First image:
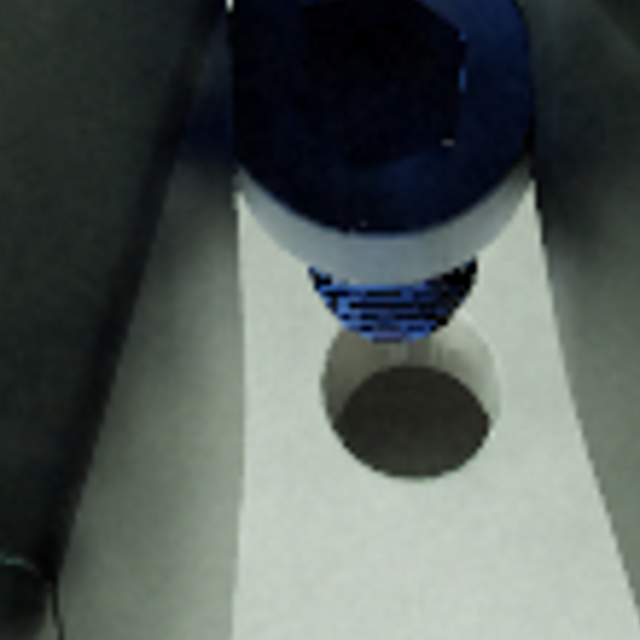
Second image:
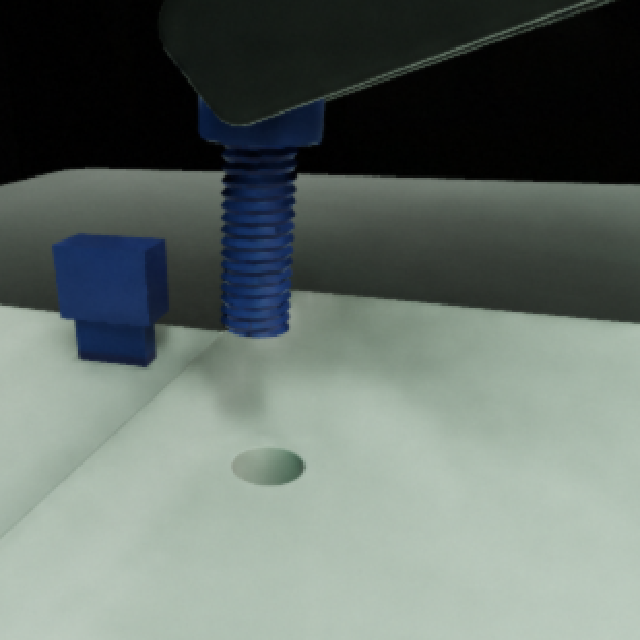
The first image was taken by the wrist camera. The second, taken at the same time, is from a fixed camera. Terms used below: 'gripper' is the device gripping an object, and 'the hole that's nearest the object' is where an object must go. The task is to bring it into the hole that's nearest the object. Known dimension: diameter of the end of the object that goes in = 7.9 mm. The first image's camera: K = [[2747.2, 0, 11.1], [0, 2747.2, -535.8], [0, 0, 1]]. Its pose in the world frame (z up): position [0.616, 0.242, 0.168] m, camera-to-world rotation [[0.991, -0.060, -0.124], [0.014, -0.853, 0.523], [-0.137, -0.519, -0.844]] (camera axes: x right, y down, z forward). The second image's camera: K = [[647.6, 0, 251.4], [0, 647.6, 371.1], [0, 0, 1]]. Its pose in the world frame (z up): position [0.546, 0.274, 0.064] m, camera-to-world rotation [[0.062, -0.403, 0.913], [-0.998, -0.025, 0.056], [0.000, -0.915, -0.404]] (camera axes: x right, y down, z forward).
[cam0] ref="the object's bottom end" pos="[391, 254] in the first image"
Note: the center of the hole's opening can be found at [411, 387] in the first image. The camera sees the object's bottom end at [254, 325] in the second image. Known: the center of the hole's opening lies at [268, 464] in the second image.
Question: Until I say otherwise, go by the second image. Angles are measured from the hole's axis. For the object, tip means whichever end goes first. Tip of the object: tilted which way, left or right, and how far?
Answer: 2° to the left
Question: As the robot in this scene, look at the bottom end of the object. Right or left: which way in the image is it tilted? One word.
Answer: left
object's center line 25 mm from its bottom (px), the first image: [376, 94]
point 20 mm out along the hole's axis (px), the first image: [404, 284]
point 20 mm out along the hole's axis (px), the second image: [270, 313]
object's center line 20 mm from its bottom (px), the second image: [260, 139]
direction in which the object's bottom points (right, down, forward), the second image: [-0.03, 0.91, 0.41]
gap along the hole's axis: 18.7 mm
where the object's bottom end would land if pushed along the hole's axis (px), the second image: [254, 466]
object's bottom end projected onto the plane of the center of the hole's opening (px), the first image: [398, 353]
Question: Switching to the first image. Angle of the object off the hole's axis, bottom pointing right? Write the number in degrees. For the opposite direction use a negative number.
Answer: 0
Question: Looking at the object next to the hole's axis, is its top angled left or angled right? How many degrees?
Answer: 0°
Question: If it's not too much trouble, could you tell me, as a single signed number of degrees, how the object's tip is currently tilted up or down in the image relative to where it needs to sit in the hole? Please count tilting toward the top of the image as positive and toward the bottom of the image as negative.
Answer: +2°
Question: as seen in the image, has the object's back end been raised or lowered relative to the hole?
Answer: it's been lowered.
